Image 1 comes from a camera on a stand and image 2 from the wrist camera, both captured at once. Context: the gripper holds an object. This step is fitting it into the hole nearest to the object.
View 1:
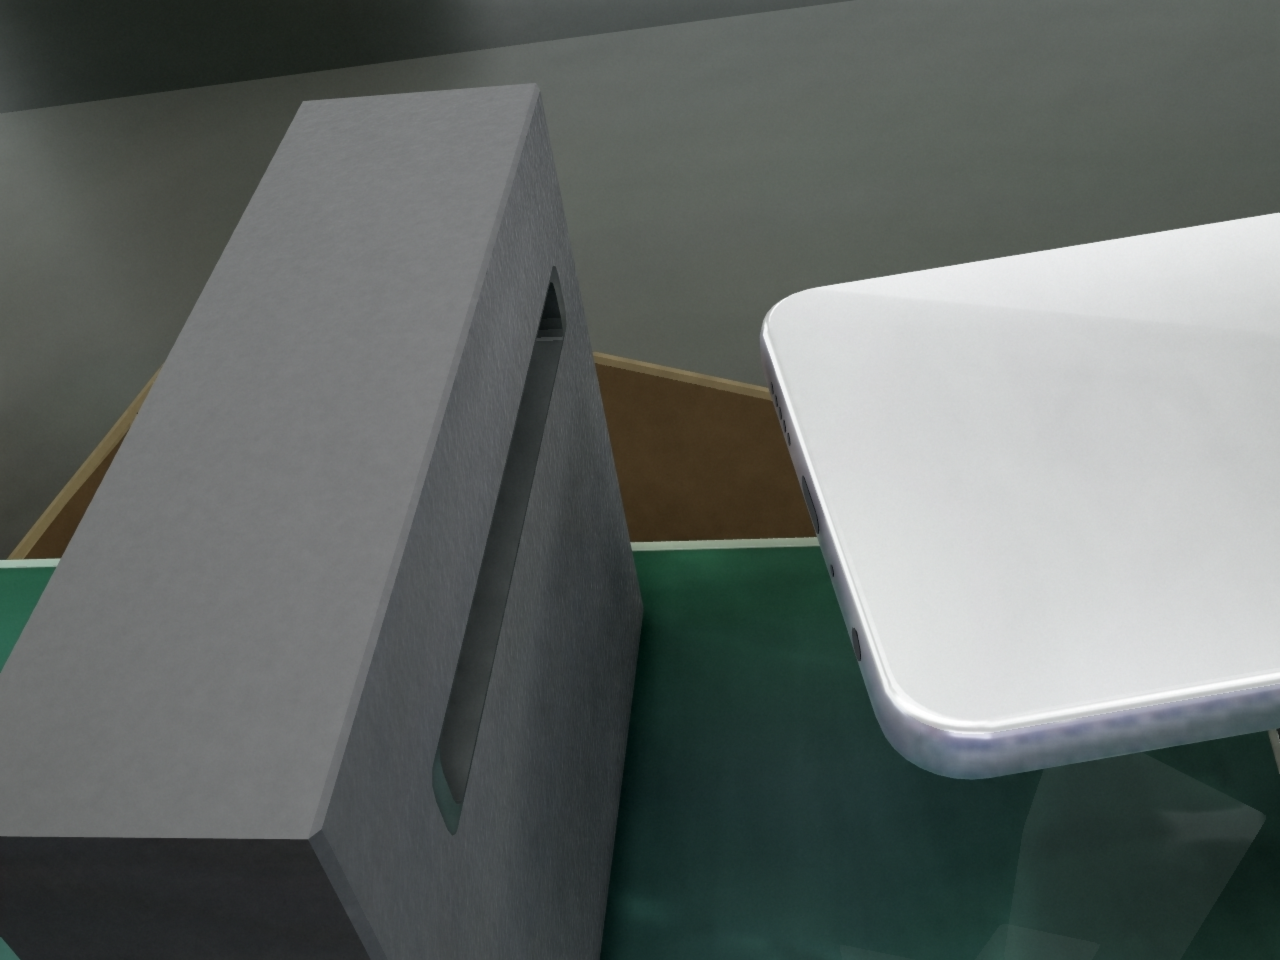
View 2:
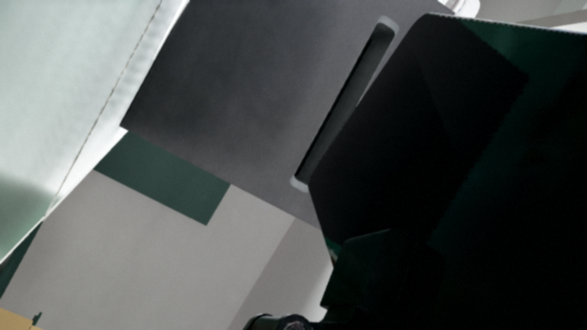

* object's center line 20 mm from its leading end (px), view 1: (980, 478)
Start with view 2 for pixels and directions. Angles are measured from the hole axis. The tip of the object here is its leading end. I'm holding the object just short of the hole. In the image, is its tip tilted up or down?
Up
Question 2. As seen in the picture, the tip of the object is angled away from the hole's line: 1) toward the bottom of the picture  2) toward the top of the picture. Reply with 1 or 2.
2
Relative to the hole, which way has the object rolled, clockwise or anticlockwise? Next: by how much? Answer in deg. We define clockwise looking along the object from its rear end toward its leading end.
2° clockwise
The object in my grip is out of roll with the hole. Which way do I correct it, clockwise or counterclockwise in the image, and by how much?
Counterclockwise, by 2°.
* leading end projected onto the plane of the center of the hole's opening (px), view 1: (516, 515)
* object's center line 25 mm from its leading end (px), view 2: (385, 120)
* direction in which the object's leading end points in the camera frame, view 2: [-0.09, -0.31, 0.95]
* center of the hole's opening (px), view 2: (344, 104)
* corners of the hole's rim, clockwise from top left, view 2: (378, 20), (396, 32), (311, 187), (292, 177)
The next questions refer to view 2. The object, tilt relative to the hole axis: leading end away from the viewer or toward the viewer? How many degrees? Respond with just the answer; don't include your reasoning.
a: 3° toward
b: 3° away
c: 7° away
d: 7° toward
c
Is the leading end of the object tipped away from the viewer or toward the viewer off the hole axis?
away
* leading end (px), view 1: (809, 506)
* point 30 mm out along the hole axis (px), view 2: (369, 106)
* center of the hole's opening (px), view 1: (512, 505)
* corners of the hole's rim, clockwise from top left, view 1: (551, 274), (564, 332), (459, 814), (436, 756)
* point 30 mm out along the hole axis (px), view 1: (767, 497)
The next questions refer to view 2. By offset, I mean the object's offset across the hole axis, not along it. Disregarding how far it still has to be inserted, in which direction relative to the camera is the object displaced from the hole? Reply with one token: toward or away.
toward
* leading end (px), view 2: (369, 104)
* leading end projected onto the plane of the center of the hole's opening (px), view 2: (340, 103)
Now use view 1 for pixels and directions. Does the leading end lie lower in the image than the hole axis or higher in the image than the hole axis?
lower
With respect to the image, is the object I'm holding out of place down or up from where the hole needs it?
down
